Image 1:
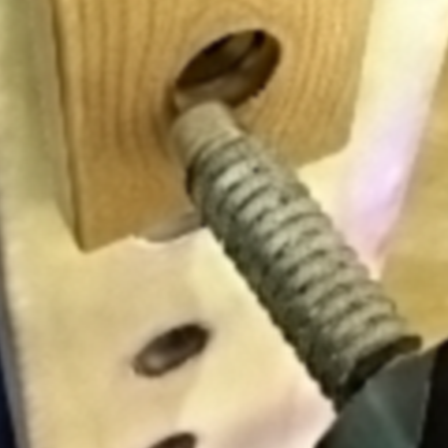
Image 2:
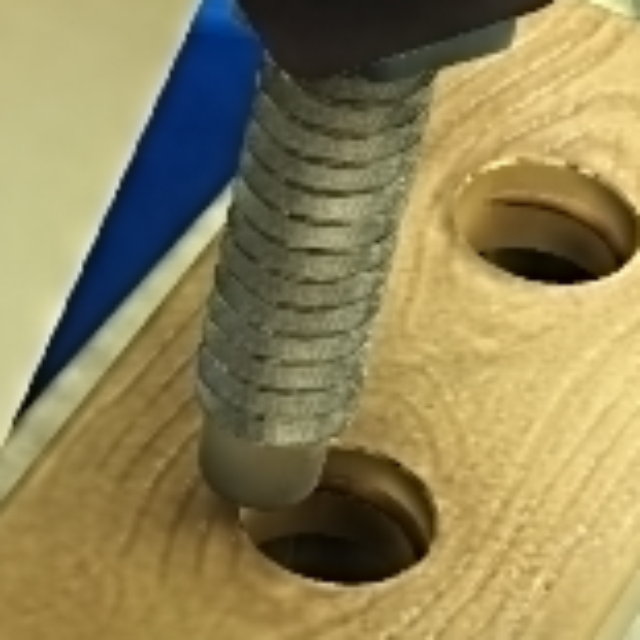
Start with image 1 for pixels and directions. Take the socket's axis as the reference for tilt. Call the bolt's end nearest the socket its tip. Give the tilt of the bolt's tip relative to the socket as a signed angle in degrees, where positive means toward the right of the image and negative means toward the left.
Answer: -2°
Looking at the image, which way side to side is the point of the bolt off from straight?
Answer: Left
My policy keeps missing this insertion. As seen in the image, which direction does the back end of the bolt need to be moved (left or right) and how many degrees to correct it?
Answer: Left, 2 degrees
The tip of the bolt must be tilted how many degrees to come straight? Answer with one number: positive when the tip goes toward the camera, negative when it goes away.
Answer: +2°
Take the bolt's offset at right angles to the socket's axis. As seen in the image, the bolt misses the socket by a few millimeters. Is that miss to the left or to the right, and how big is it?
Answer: To the left, 6.0 mm
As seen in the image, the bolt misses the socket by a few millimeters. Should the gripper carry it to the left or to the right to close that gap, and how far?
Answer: To the right, 6.0 mm
